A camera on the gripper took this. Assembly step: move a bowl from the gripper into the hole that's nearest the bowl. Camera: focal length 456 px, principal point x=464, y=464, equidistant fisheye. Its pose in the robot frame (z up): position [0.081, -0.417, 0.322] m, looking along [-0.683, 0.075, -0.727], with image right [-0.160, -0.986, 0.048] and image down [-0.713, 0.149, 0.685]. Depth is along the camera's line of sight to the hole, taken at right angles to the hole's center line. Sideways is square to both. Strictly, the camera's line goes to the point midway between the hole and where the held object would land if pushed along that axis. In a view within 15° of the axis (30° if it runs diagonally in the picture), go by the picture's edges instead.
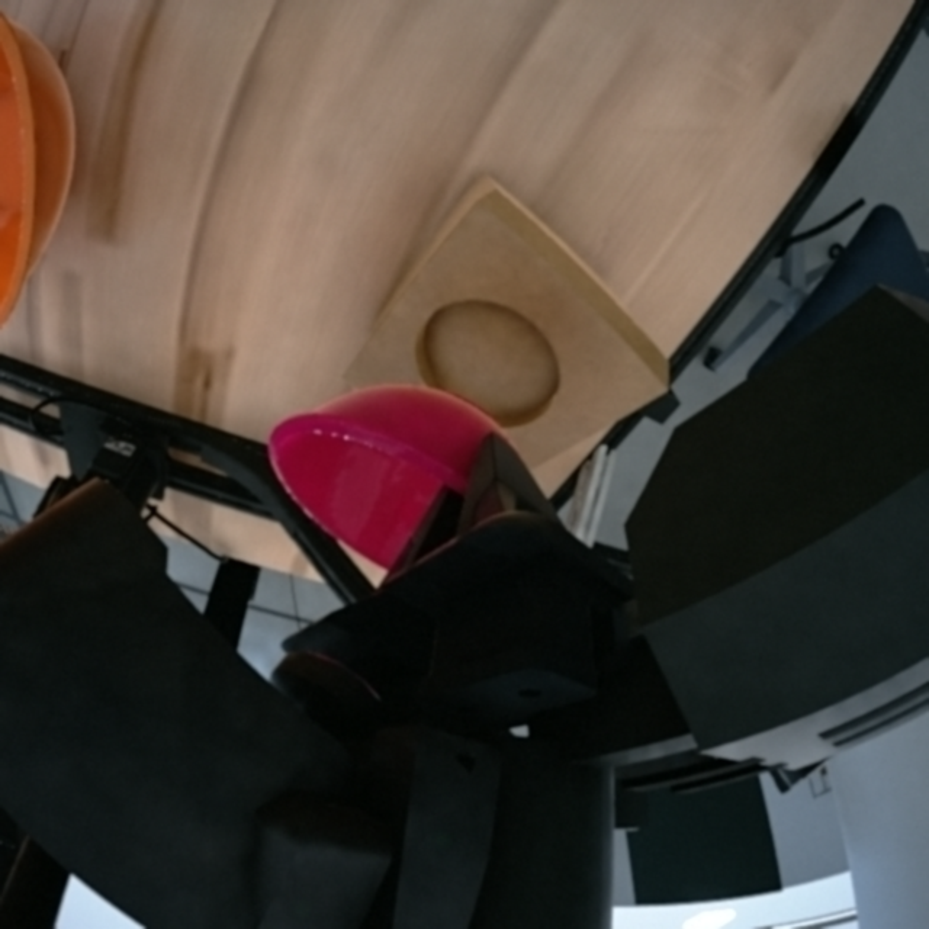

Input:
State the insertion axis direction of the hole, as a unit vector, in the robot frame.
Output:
[-0.01, -0.40, -0.92]

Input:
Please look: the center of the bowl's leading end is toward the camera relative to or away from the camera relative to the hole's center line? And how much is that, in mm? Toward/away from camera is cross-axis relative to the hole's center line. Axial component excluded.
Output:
away, 10.0 mm

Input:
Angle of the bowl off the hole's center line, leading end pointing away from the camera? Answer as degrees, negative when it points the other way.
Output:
-8.4

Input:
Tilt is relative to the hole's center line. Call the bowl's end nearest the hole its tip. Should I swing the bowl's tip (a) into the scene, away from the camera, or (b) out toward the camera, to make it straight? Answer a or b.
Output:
a

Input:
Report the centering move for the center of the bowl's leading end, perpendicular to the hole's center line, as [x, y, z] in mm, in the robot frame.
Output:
[9.8, -2.9, 1.2]

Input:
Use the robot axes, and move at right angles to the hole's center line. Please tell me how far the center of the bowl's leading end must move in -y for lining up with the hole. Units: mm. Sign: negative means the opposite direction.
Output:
2.9

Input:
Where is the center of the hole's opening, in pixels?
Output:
x=484, y=369

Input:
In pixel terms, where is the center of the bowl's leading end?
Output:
x=453, y=433

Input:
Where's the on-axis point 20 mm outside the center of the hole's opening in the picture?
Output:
x=469, y=393

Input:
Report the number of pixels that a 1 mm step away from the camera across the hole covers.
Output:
1.7

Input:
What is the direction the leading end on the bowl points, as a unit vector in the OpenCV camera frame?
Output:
[0.41, -0.75, 0.52]

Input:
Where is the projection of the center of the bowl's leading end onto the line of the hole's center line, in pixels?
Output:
x=456, y=415

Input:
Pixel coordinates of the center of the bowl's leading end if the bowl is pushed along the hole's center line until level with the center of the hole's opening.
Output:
x=480, y=385
